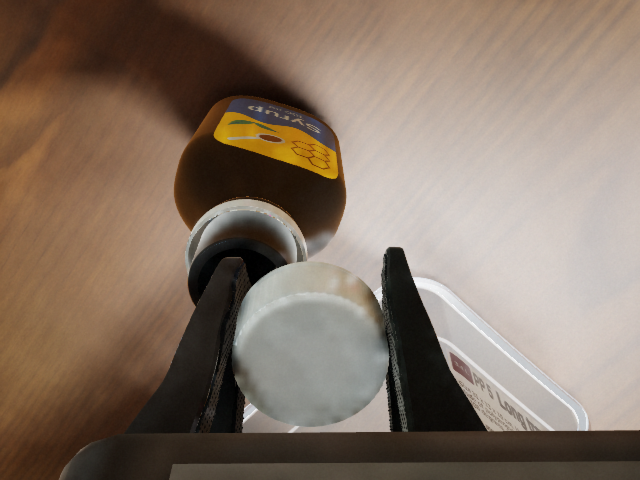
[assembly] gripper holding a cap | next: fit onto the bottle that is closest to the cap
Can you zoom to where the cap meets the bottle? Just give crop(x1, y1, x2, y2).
crop(120, 90, 510, 480)
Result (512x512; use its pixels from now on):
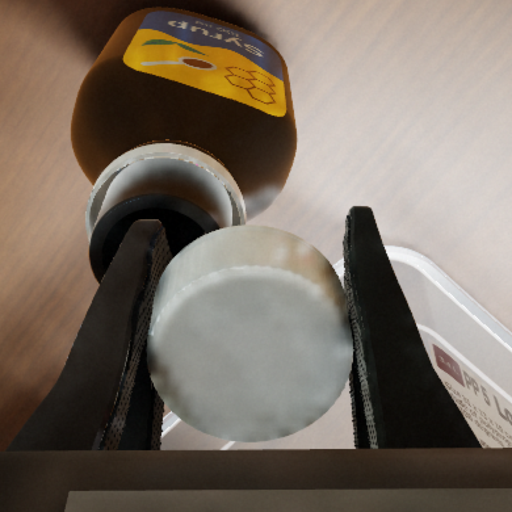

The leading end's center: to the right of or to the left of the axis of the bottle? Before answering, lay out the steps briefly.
Leading end at (249, 313), bottle at (158, 258)
Gap along the axis ≈ 16.8 mm
Pushed straight on, it lands at (250, 261)
Its miss has a component of 92.1 px to the right
Scale that way ≈ 5.71 px/mm
Offset = 92.1 / 5.71 = 16.1 mm
So: Right

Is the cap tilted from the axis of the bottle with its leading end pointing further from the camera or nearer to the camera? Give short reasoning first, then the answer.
If it were straight, the cap would be seen about 33° from end-on
It's seen about 29° from end-on
Its back end leans 33 - 29 = 4° nearer to the camera, so its leading end points further from the camera
So: Further
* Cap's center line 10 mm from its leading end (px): (250, 345)
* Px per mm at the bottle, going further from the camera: 5.0
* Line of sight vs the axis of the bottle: 30°
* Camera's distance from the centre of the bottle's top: 15.7 cm
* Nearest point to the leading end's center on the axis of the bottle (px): (147, 310)
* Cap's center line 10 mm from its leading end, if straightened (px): (249, 349)
